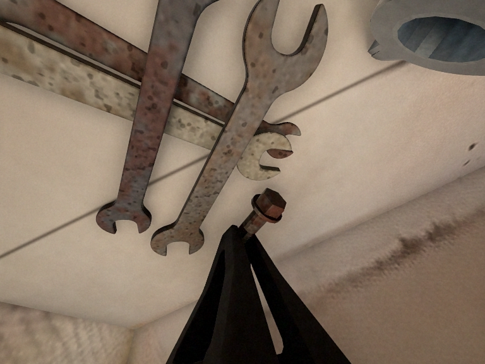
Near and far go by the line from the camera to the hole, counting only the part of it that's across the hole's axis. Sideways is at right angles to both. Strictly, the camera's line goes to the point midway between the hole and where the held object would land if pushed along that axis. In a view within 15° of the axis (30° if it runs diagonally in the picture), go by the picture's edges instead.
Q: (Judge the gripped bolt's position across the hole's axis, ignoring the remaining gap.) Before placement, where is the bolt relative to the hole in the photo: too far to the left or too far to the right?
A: It's too far to the left.
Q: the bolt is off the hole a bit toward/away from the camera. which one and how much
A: away, 9.4 mm
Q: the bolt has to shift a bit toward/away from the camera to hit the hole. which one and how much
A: toward, 9.4 mm
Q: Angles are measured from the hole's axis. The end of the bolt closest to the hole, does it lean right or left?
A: It leans right.
